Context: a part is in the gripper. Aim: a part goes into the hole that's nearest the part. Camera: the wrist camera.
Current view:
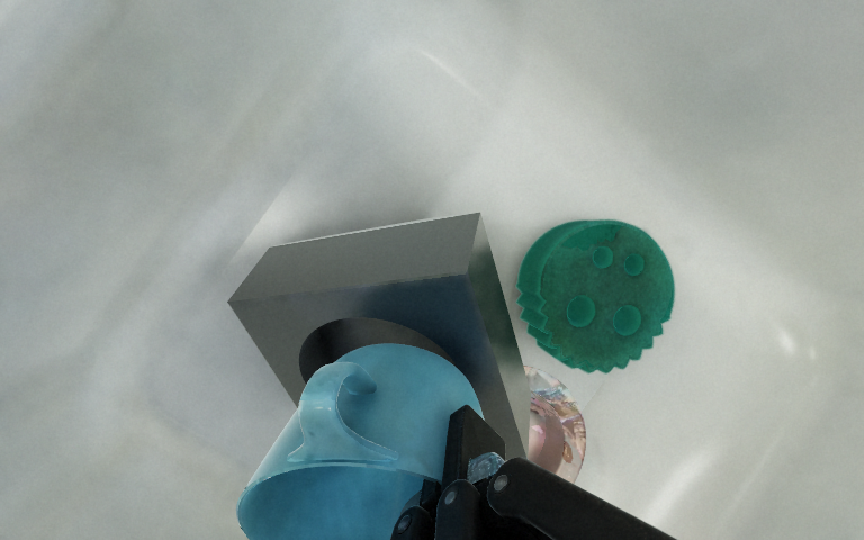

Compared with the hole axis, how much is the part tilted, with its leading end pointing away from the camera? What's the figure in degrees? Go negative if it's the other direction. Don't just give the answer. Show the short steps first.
If it were straight, the part would be seen about 52° from end-on
It's seen about 53° from end-on
Its back end leans 53 - 52 = 1° farther from the camera, so its leading end points closer to the camera
Answer: -1
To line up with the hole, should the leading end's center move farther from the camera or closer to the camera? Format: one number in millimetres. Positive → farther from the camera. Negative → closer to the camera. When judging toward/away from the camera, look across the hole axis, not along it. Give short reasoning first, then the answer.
Leading end at (401,391), hole at (381,381)
Gap along the axis ≈ 10.6 mm
Pushed straight in, it lands at (406,373)
Its miss has a component of 15.5 px closer to the camera
Scale that way ≈ 1.37 px/mm
Offset = 15.5 / 1.37 = 11.3 mm
Answer: 11.3
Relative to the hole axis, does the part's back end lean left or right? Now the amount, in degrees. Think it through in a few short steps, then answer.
Leading end at (401,391)
50 mm back along its center line: (381,499)
If it were straight, that would be at (369,496)
The difference has a component of 12.0 px right
At about 2.68 px/mm, that's 12.0 / 2.68 = 4.5 mm
Its back end leans asin(4.5 / 50) = 5° that way, so its leading end points left
Answer: Right, 5 deg
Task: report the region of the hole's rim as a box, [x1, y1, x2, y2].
[298, 317, 465, 435]
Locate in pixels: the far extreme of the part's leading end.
(387,431)
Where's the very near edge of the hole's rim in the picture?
(398,323)
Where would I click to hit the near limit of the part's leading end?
(417,344)
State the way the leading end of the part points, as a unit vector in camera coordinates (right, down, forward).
[0.10, -0.62, 0.78]
